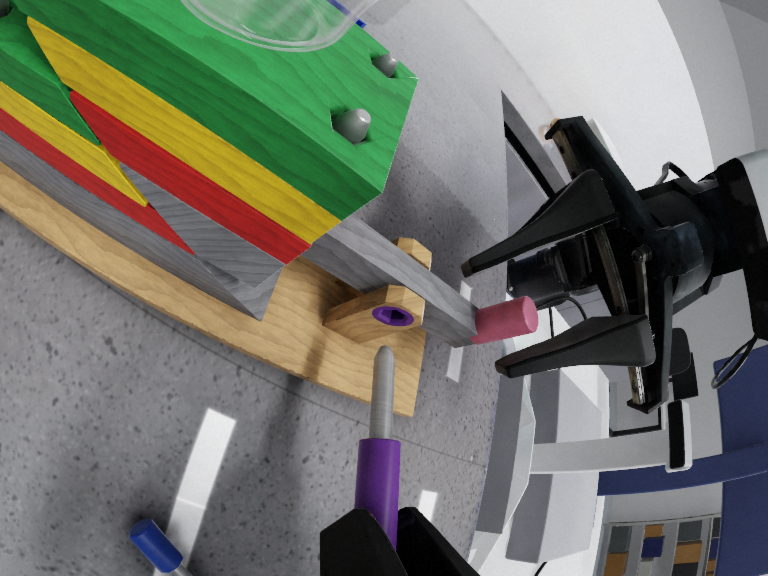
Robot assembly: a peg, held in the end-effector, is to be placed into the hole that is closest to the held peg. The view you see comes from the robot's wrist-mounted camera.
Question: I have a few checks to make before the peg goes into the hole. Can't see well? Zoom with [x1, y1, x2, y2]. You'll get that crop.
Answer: [310, 270, 480, 440]
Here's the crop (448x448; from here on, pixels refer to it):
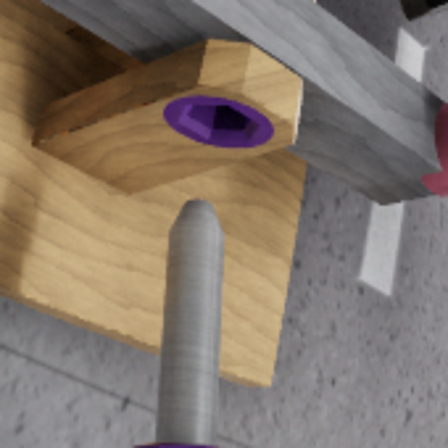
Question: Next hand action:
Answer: Swing the peg's back end 8 deg left and 4 deg away from the camera, pivoting on its leading end. Then guide it straight in.
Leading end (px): x=198, y=203
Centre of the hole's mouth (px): x=218, y=122
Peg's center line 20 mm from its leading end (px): x=191, y=335
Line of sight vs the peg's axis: 66 deg
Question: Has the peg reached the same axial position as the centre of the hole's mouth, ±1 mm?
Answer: No
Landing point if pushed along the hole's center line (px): x=215, y=122
